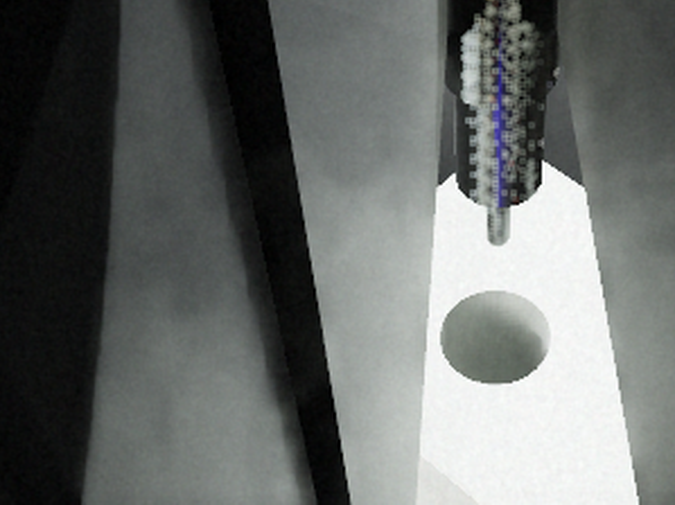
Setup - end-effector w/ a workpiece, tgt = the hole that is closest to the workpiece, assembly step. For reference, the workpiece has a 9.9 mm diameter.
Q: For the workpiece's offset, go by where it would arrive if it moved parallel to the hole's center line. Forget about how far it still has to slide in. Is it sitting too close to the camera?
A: Yes

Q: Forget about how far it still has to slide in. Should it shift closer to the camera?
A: No

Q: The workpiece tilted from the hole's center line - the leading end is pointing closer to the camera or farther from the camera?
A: closer

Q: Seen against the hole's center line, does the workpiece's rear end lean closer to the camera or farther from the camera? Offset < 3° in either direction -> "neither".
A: farther
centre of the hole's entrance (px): x=495, y=336
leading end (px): x=497, y=242
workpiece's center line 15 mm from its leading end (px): x=500, y=130
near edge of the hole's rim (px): x=494, y=385
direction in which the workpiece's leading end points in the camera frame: [-0.05, 0.75, 0.66]
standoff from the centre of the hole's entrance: 24.2 mm
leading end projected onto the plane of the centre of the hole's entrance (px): x=493, y=377
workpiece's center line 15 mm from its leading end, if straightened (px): x=500, y=138
